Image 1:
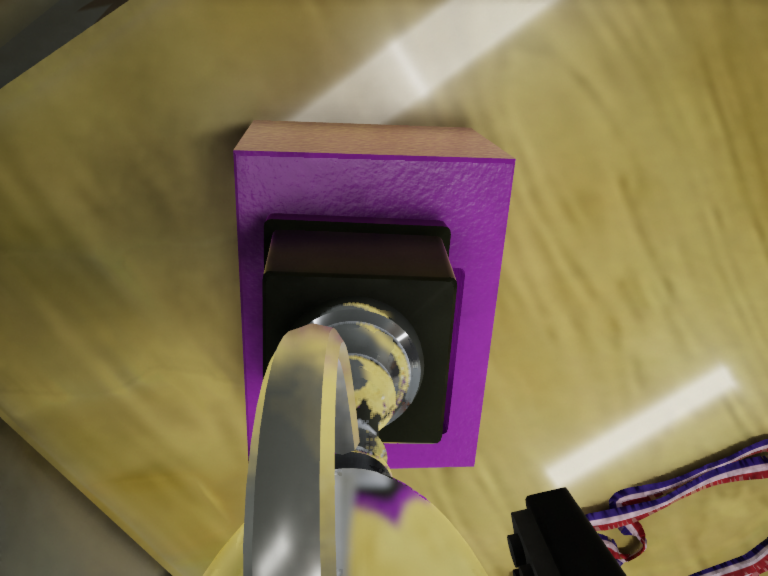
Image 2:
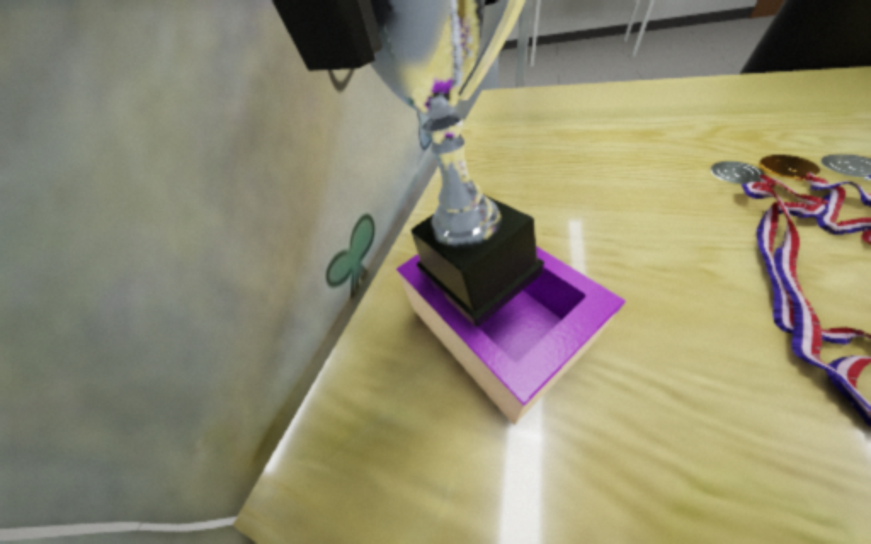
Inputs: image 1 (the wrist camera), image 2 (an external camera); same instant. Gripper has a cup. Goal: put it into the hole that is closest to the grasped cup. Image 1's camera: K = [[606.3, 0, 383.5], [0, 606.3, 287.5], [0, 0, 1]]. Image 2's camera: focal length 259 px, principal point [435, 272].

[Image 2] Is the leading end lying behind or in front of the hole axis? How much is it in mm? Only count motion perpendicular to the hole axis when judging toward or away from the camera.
9 mm behind

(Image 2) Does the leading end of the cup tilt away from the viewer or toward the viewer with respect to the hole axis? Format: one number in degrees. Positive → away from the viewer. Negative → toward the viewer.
-2

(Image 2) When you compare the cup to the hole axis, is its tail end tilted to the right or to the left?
left

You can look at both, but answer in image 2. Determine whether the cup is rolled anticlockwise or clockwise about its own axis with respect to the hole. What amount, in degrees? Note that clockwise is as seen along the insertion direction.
1 degree clockwise

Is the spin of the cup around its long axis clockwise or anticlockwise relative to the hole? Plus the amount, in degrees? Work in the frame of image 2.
1 degree clockwise

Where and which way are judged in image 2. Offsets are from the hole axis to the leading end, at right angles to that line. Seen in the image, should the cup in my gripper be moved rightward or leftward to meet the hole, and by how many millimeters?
Rightward, 17 mm
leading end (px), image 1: [353, 309]
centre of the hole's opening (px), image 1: [368, 356]
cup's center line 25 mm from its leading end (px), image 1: [356, 345]
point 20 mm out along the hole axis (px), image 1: [374, 394]
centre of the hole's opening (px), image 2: [508, 291]
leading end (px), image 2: [477, 271]
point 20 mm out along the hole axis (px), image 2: [510, 268]
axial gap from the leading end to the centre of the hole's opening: 5 mm
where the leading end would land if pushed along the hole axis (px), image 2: [477, 277]
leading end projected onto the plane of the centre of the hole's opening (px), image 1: [352, 300]
